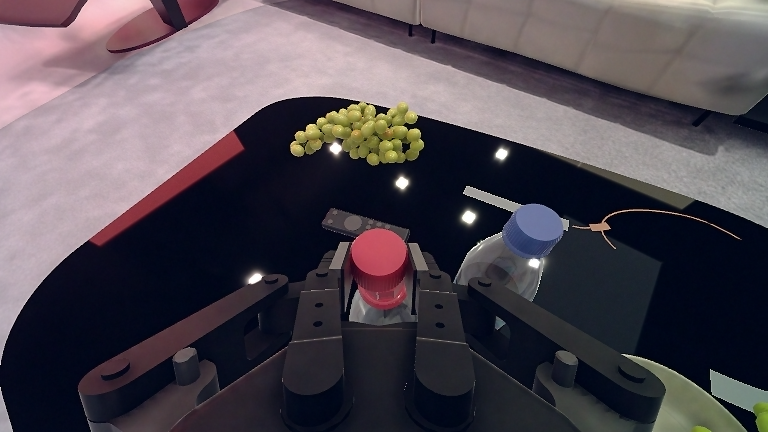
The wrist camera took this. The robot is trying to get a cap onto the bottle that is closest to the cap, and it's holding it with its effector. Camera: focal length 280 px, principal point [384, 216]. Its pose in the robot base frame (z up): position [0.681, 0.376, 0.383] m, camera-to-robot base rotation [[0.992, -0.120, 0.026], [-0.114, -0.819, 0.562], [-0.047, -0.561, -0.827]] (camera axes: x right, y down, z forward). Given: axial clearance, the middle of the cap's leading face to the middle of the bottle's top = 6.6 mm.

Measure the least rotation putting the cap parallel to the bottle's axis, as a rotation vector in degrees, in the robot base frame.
[3, -4, 0]
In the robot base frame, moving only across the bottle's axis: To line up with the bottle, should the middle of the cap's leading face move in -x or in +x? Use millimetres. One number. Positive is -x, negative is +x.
-2
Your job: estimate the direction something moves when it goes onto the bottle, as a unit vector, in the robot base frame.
[0.00, 0.00, -1.00]
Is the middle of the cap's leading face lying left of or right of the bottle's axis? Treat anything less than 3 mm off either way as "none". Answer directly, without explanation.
none
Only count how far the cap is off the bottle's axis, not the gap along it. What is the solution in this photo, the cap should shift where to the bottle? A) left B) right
B
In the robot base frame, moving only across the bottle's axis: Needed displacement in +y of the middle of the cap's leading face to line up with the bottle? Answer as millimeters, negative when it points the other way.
-1
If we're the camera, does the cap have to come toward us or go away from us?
toward us
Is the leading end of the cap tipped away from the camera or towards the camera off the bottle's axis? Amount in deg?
Towards, 3°
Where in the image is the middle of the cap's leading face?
[378, 265]
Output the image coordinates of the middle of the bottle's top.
[382, 271]
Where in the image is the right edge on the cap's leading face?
[406, 262]
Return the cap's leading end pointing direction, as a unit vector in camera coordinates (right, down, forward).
[-0.02, 0.61, 0.79]
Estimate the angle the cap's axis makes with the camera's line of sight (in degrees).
28°
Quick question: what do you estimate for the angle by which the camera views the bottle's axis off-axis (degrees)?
23°
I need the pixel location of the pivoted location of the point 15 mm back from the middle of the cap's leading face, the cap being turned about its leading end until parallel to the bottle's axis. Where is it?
[376, 253]
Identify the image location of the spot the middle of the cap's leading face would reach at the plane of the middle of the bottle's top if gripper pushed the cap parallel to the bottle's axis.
[379, 270]
